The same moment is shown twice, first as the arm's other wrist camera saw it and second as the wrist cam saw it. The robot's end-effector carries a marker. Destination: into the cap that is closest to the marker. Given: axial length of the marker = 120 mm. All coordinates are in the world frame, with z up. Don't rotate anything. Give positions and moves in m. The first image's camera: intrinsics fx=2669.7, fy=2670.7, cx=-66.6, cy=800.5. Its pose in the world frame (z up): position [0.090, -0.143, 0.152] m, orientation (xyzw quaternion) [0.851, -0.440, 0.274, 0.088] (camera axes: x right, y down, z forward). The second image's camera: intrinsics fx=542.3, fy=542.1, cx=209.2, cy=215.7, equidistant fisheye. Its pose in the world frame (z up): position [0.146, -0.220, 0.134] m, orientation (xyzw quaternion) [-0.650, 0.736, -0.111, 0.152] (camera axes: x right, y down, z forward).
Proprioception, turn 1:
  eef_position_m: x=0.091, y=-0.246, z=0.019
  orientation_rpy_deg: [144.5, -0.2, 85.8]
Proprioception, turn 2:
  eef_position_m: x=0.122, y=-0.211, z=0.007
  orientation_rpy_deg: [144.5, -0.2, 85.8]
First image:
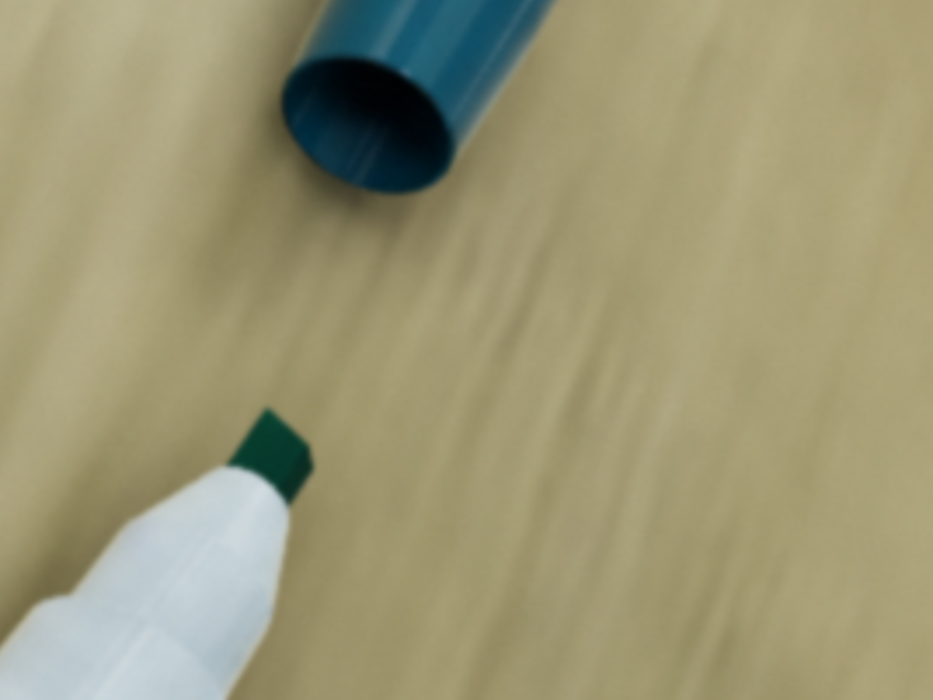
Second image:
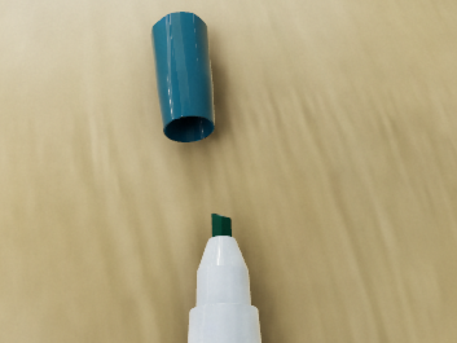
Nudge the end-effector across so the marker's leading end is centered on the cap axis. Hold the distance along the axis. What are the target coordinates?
x=0.122, y=-0.206, z=0.005
